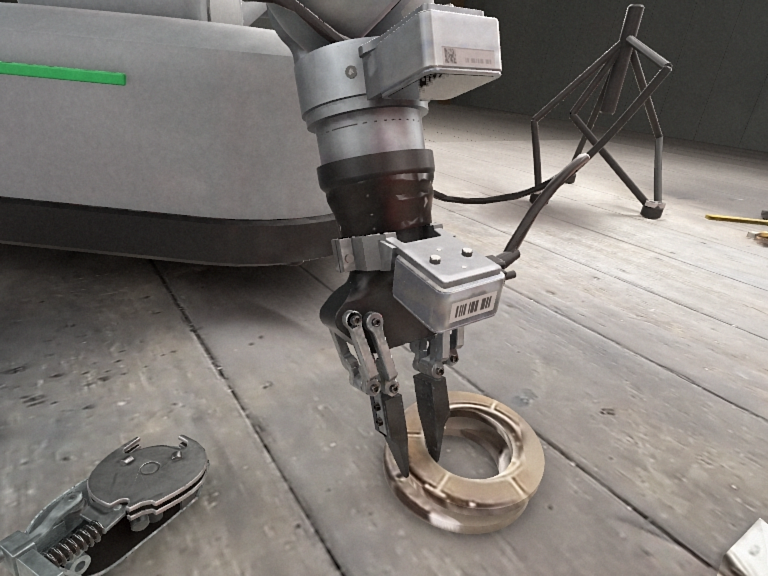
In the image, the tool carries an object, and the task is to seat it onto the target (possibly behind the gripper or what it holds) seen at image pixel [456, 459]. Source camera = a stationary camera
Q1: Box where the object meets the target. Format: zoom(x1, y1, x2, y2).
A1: zoom(320, 276, 620, 576)
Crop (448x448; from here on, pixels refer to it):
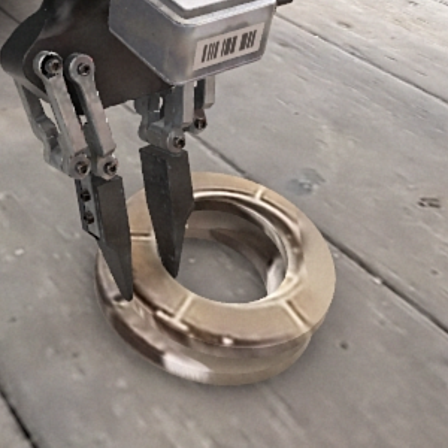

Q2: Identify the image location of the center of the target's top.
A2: [204, 274]

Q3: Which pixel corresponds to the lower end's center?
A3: [219, 257]

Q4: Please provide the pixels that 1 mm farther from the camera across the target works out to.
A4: 1.6

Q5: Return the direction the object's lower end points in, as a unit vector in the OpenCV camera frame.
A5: [-0.05, 0.87, 0.49]

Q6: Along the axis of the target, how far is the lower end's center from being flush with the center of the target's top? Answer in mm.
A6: 5.5 mm

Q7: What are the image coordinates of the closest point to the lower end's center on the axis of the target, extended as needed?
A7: [206, 265]

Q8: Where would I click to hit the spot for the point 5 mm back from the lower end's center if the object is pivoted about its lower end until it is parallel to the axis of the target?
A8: [220, 249]

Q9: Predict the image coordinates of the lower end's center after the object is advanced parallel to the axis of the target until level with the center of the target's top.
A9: [217, 266]

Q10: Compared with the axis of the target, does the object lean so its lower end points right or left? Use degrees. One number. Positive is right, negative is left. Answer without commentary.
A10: 1

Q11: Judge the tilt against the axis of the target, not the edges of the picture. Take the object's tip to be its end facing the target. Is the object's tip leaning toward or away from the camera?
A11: It's leaning away from the camera.

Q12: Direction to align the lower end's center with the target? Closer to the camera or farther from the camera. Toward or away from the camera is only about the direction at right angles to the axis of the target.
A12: Closer

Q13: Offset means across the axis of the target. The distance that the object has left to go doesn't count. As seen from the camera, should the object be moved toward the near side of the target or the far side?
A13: near
